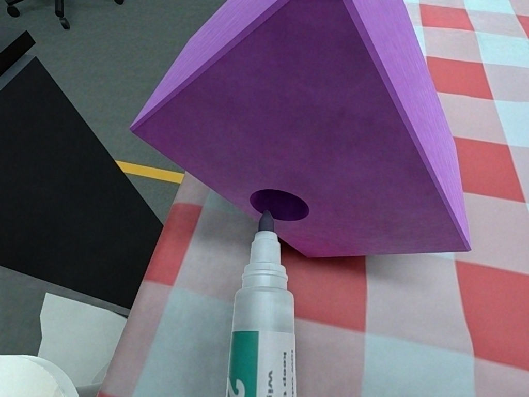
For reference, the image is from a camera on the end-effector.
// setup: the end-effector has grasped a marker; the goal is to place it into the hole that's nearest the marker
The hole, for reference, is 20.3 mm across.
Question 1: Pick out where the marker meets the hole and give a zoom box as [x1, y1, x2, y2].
[120, 117, 400, 397]
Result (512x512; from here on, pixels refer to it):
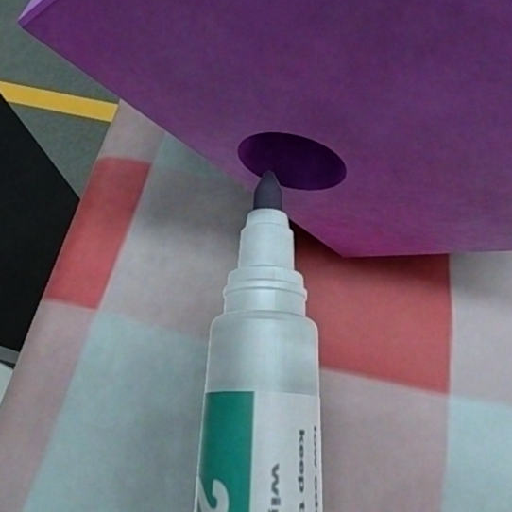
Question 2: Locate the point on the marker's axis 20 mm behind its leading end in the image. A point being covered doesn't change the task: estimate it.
(265, 282)
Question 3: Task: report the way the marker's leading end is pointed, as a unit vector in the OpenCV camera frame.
[0.03, -0.86, 0.51]
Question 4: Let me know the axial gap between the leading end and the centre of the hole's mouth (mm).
3
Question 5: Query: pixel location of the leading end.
(269, 171)
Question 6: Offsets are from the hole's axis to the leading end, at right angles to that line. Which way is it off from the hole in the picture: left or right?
Left
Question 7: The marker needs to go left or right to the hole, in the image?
Right
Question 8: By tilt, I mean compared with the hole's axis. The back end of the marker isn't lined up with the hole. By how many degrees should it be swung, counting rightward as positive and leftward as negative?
-11.7°
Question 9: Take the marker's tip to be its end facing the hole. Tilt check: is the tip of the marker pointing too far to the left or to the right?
left
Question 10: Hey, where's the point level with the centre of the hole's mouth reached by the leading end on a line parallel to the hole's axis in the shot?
(272, 158)
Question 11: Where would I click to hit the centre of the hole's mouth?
(291, 163)
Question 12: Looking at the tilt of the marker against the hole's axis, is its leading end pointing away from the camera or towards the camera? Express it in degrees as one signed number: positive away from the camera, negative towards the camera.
1.7
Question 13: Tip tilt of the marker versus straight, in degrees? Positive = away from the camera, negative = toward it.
+1.7°
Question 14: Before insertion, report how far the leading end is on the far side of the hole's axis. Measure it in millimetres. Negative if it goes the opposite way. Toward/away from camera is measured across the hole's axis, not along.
0
